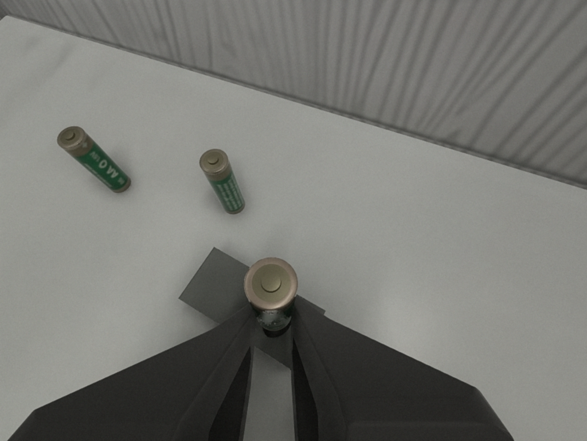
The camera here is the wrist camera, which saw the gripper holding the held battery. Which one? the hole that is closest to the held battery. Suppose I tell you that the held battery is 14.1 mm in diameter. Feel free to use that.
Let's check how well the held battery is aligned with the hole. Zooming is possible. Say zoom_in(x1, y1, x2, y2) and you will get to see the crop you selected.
zoom_in(230, 270, 330, 370)
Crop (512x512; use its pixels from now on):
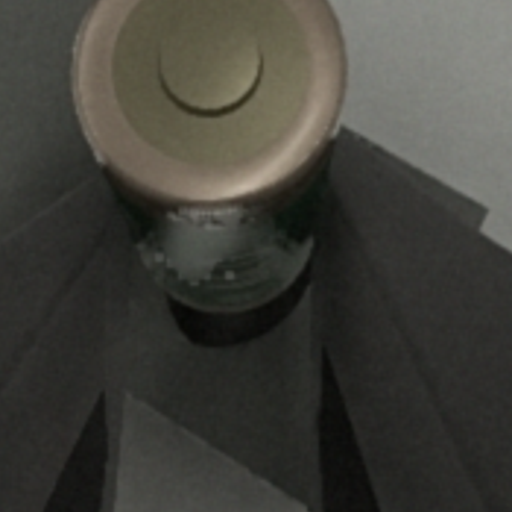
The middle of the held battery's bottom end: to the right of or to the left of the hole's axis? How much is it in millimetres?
Right, 1.8 mm
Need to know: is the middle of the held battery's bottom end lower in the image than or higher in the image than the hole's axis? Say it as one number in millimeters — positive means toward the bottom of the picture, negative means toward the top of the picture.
-0.2
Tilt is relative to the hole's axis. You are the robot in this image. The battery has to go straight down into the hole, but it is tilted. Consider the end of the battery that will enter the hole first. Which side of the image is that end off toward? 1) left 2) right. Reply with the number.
1
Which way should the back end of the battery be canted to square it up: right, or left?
It should be canted left.
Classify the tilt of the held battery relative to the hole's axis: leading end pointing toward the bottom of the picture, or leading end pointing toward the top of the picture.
Down
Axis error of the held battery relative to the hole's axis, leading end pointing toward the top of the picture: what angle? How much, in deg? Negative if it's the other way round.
-2
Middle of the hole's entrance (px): (218, 239)
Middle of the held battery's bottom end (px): (226, 218)
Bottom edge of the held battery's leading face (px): (223, 314)
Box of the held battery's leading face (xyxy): [136, 128, 315, 313]
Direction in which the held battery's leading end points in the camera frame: [-0.04, 0.42, 0.91]
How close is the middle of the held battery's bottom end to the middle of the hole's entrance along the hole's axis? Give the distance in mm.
Hard to tell when looking along the axis: probably 2 to 18 mm. A side view would help.
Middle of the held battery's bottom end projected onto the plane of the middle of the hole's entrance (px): (239, 237)
